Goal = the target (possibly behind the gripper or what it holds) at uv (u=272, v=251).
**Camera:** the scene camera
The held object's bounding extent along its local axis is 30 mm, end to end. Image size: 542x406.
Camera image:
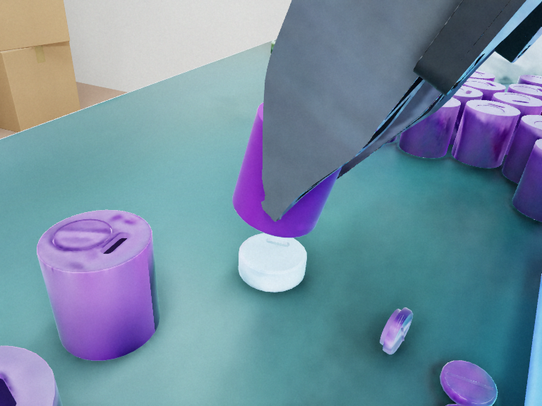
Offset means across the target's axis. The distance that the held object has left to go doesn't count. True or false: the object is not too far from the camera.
True
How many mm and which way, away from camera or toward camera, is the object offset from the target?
2.4 mm toward the camera.
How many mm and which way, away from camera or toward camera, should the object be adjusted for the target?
2.4 mm away from the camera.
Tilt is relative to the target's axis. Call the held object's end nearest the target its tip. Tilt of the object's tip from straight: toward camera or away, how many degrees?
Away, 4.3°
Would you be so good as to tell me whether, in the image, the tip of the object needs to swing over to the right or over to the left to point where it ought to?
It needs to swing 12.6° over to the right.
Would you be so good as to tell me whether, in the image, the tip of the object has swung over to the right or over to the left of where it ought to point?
It has swung 12.6° over to the left.
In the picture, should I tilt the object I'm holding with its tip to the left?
No
